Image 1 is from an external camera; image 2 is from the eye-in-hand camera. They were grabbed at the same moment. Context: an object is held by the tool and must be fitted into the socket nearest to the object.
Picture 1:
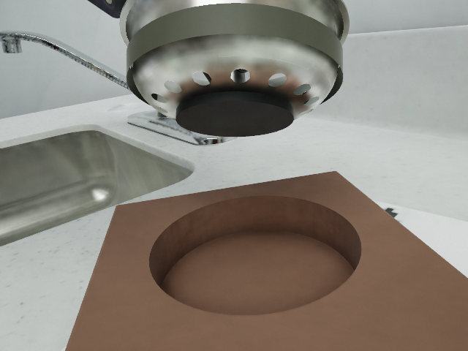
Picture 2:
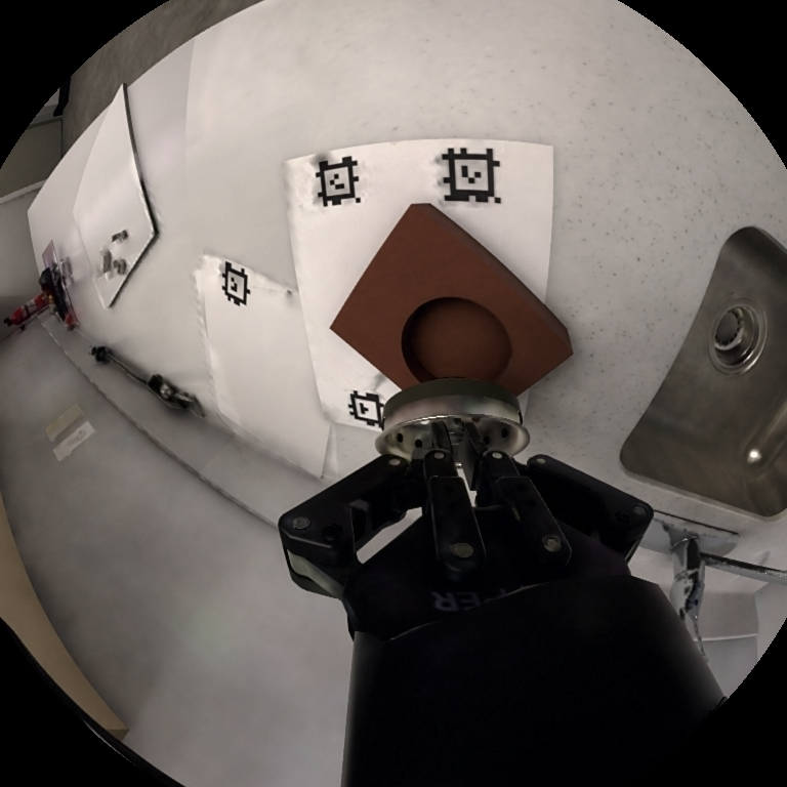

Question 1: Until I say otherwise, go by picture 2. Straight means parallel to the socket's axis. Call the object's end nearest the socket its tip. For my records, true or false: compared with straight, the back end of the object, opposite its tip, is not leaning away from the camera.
False
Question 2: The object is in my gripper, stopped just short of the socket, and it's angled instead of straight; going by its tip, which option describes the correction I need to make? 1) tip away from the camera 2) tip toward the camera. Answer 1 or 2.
1
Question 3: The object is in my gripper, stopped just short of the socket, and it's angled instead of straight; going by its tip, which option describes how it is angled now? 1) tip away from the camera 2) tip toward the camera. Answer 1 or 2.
2
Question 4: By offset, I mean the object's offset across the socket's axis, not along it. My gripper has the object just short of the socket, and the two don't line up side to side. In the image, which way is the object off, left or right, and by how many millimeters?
Right, 9 mm
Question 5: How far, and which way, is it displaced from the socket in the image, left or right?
9 mm right
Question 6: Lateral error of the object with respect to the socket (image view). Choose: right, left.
Right
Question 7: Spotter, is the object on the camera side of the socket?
No
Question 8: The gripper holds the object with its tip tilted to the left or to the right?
The tip is tilted to the left.
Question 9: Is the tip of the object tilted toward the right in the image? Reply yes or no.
no
